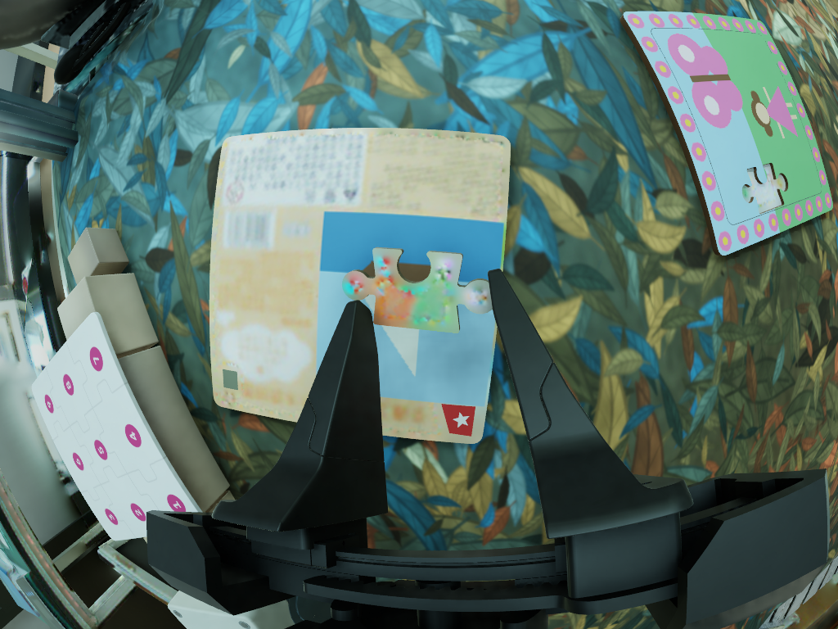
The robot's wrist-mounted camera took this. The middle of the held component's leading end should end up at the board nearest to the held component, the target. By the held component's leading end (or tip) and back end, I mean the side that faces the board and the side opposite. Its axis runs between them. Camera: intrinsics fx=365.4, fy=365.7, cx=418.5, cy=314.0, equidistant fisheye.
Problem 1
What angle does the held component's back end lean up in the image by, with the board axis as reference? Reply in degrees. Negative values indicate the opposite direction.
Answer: -11
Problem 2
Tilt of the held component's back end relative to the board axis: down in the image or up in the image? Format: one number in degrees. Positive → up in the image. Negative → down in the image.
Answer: -11
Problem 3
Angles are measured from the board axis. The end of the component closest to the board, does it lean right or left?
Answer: It leans right.
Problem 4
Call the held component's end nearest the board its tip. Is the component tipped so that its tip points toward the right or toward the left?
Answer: Its tip points toward the right.
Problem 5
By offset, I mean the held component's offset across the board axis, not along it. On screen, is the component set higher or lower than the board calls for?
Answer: lower
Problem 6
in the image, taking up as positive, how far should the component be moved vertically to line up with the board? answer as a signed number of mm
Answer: +1 mm
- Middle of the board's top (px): (339, 281)
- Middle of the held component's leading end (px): (418, 289)
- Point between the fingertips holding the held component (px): (421, 293)
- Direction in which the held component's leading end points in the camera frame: [0.21, -0.31, 0.93]
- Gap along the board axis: 39 mm
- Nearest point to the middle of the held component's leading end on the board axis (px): (307, 286)
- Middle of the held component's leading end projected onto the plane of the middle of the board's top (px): (424, 283)
